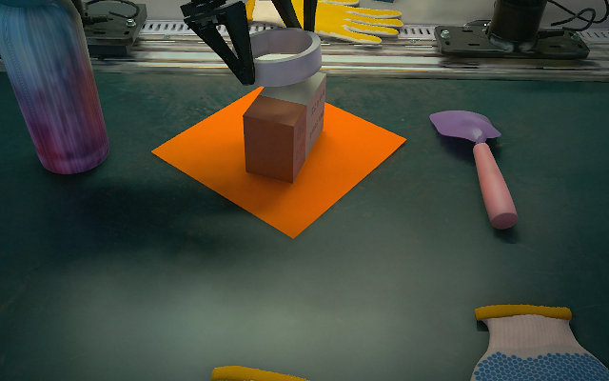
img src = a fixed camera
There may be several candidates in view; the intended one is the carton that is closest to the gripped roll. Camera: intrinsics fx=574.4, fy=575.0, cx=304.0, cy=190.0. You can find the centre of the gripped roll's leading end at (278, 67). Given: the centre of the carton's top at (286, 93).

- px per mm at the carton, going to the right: 1.0
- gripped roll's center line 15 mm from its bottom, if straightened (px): (278, 53)
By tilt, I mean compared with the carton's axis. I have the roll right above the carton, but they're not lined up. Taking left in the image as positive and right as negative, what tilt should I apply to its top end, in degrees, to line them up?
-7°
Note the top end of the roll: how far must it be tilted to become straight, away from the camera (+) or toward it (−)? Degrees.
-5°
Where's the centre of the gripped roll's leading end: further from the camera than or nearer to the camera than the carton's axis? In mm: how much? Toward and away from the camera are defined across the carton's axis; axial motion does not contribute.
further, 14.0 mm
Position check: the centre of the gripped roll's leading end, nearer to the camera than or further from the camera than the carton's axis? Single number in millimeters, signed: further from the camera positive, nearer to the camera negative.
14.0
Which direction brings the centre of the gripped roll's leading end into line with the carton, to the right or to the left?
right
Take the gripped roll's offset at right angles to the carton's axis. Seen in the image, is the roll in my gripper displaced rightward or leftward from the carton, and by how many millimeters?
Leftward, 7.9 mm
